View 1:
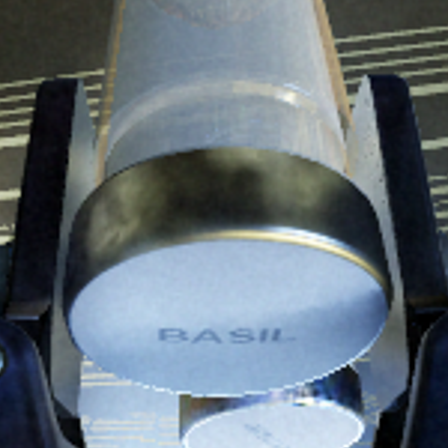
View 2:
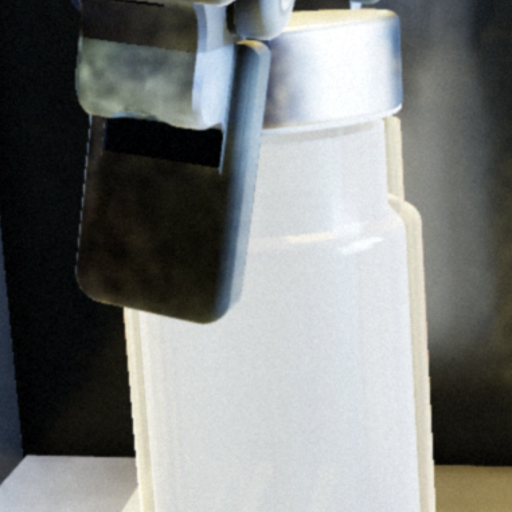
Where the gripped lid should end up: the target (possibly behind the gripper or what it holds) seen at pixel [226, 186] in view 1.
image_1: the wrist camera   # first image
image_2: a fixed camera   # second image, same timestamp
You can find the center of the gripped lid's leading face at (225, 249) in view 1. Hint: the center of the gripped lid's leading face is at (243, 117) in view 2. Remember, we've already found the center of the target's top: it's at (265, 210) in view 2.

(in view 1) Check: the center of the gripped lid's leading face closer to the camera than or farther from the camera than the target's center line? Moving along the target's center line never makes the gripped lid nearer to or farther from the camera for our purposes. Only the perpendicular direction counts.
Closer
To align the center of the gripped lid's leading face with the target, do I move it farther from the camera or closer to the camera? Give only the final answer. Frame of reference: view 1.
Farther
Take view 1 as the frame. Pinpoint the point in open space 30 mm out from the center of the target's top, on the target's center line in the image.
(235, 355)
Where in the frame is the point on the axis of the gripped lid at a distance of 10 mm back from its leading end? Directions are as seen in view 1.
(227, 309)
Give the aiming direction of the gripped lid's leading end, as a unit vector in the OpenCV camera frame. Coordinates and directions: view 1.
[-0.04, -0.68, 0.73]
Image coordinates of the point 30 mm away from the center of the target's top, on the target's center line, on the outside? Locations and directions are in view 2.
(251, 4)
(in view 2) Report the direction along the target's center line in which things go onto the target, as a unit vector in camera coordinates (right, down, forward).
[0.10, 0.98, 0.17]
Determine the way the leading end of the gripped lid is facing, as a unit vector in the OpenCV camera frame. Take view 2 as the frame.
[0.09, 0.98, 0.17]
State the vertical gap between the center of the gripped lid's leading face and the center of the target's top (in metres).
0.014
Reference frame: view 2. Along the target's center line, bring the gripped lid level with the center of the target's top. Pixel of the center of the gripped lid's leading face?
(249, 211)
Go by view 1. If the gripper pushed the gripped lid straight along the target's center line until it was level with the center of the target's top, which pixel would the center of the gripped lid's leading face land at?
(222, 177)
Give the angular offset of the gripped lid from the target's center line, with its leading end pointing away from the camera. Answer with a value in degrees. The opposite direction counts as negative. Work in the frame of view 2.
0.1
